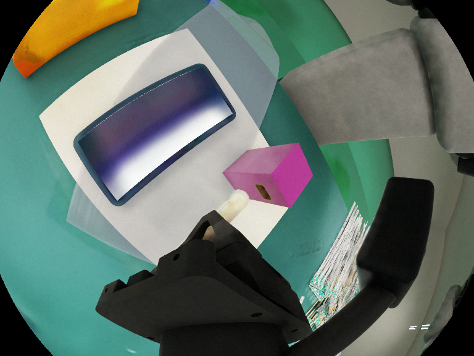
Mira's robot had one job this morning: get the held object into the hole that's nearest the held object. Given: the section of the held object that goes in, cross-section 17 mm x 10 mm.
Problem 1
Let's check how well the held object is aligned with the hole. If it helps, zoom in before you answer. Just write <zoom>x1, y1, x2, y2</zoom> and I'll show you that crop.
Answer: <zoom>170, 140, 280, 250</zoom>
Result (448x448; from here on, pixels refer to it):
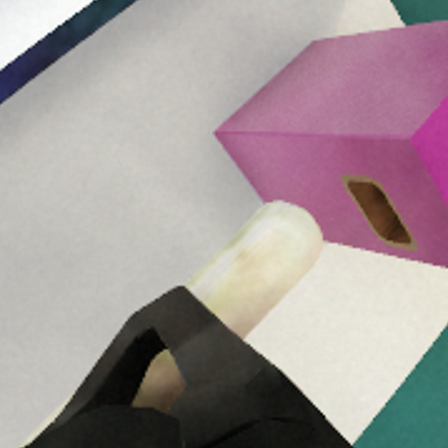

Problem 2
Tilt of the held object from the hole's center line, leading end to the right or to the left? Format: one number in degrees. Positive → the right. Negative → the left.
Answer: 1

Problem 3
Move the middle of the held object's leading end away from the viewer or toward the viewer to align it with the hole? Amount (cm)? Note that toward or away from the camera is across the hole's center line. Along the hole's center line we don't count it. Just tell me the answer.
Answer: away, 0.02 cm

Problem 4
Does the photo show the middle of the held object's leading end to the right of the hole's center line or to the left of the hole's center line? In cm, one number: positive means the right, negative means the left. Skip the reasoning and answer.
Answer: -1.15

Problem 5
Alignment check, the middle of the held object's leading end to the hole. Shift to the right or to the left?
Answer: right

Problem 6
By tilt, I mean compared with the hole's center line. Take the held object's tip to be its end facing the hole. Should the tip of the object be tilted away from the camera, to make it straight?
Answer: Yes

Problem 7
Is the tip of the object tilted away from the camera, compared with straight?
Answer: No
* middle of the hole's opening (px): (379, 212)
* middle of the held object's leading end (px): (307, 217)
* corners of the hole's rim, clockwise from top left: (343, 179), (377, 183), (415, 246), (381, 239)
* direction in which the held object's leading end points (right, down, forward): [0.68, -0.65, 0.32]
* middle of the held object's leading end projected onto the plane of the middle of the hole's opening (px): (343, 178)
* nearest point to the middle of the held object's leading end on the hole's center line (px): (344, 252)
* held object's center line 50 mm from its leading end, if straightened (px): (150, 381)
